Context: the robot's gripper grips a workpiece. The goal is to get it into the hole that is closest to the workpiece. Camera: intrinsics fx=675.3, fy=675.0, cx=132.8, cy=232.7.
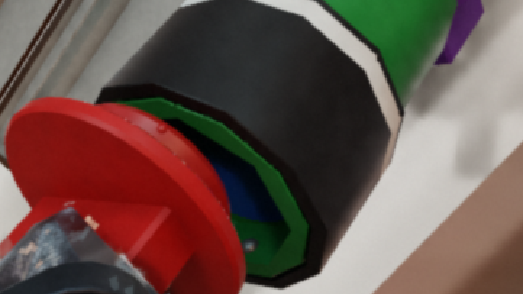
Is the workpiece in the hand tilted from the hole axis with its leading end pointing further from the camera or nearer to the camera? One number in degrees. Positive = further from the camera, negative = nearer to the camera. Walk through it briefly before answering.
If it were straight, the workpiece would be seen about 62° from end-on
It's seen about 59° from end-on
Its back end leans 62 - 59 = 3° nearer to the camera, so its leading end points further from the camera
Final answer: 3

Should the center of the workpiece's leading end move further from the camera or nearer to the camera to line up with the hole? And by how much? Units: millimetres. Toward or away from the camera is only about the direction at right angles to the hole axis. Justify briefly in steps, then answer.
Leading end at [151, 177], hole at [196, 195]
Gap along the axis ≈ 5.0 mm
Pushed straight in, it lands at [164, 161]
Its miss has a component of 5.5 px nearer to the camera
Scale that way ≈ 2.27 px/mm
Offset = 5.5 / 2.27 = 2.4 mm
Final answer: Further, 2.4 mm

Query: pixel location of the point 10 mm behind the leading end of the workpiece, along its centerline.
[124, 209]

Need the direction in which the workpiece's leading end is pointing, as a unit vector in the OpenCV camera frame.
[0.57, -0.70, 0.44]

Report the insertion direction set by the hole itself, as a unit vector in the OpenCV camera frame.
[0.58, -0.71, 0.40]

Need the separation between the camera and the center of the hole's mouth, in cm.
14.9 cm

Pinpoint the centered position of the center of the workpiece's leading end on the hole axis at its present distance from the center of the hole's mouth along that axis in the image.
[183, 210]
